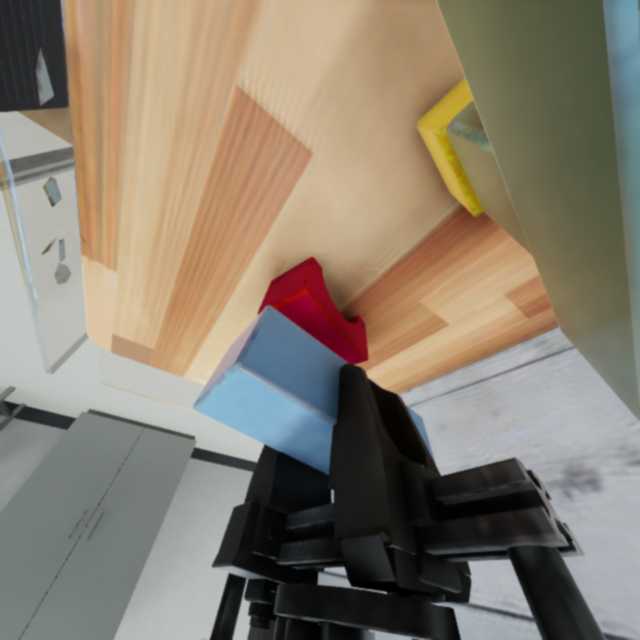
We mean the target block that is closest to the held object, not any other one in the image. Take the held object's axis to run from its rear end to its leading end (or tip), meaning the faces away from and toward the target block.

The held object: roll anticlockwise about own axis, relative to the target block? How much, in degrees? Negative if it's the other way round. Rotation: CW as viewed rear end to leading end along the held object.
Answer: +14
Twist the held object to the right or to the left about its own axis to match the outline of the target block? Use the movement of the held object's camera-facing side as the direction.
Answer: Right
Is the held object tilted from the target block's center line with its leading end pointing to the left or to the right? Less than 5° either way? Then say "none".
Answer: none
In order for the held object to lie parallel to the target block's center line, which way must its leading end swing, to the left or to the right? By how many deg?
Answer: Left, 1°
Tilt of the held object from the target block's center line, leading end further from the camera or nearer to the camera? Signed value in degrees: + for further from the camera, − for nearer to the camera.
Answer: +10
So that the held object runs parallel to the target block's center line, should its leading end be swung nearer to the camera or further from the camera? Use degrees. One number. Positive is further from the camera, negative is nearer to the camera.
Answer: -10
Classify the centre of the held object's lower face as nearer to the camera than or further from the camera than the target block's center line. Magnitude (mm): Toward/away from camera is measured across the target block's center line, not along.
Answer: Nearer, 1 mm
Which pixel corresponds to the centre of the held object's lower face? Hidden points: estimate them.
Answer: (333, 383)
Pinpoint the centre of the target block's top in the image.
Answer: (317, 340)
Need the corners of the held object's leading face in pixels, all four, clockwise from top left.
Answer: (268, 302), (423, 416), (375, 436), (229, 346)
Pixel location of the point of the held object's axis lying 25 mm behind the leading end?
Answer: (330, 441)
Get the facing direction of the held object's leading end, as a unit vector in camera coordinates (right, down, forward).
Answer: [0.10, -0.58, 0.81]
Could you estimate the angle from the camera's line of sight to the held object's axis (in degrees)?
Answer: 51°
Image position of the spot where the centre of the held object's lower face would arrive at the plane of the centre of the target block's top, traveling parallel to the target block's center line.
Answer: (335, 341)
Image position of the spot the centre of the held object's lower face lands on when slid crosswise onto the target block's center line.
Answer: (312, 383)
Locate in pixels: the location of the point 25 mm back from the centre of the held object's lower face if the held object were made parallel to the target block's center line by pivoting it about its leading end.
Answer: (330, 446)
